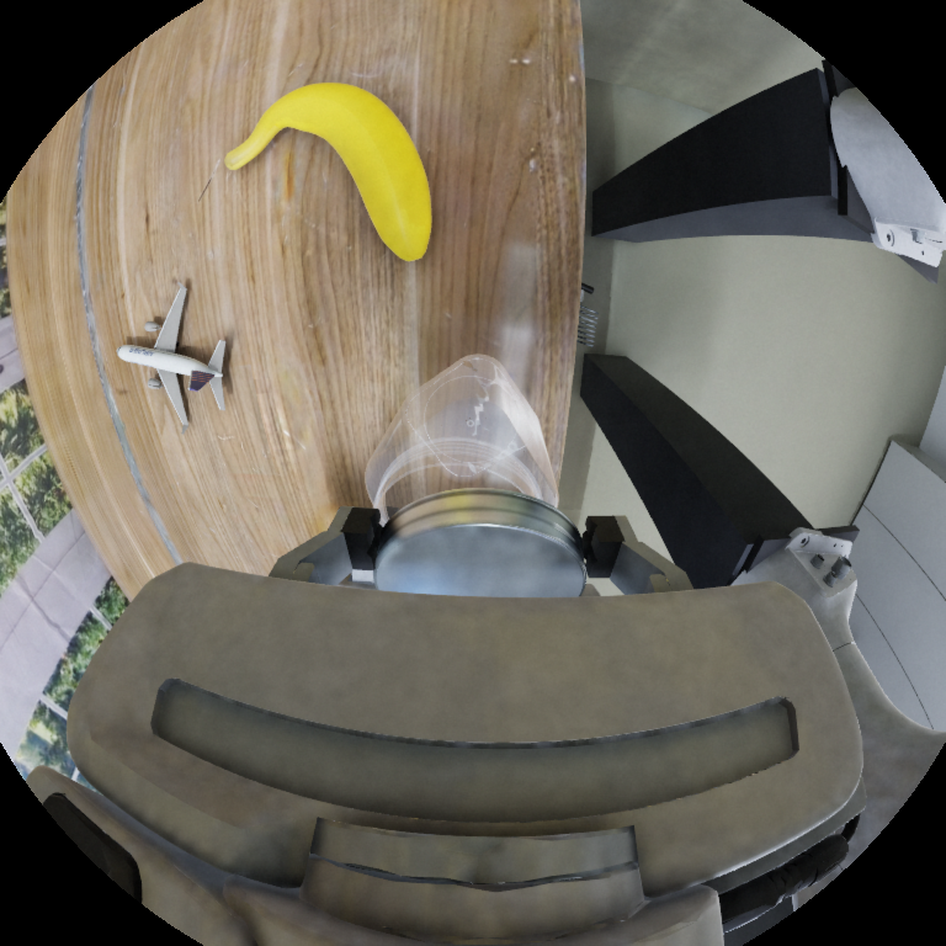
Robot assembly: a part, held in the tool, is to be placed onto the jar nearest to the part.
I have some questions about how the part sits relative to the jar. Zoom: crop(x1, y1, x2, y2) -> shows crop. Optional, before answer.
crop(270, 370, 640, 740)
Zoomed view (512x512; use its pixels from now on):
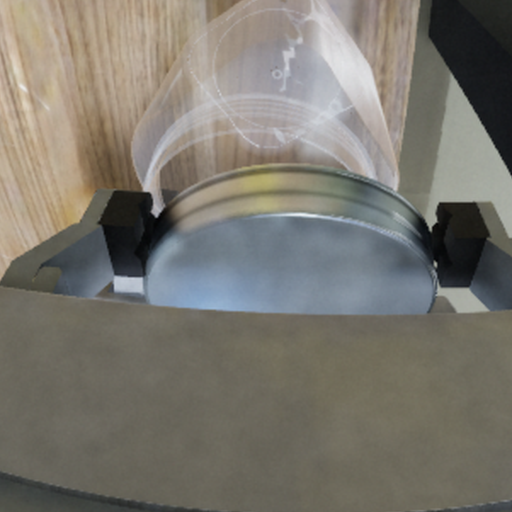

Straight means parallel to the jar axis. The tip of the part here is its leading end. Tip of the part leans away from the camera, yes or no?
No

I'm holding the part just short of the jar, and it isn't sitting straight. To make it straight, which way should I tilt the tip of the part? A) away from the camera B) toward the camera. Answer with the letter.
A

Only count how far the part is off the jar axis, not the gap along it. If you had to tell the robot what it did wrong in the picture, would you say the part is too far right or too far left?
I'd say it's too far right.

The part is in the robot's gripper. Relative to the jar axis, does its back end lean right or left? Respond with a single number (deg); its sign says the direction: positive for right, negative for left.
2

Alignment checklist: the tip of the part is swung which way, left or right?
left
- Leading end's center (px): [290, 265]
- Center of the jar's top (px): [256, 233]
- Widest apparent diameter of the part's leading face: 283 px
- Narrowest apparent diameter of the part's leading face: 169 px
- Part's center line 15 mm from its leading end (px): [289, 308]
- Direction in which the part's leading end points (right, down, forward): [0.03, -0.66, 0.75]
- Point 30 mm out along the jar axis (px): [247, 305]
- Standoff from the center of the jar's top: 13.2 mm
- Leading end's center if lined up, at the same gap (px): [252, 262]
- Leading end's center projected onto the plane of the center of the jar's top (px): [291, 235]
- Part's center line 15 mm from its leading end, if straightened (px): [288, 302]
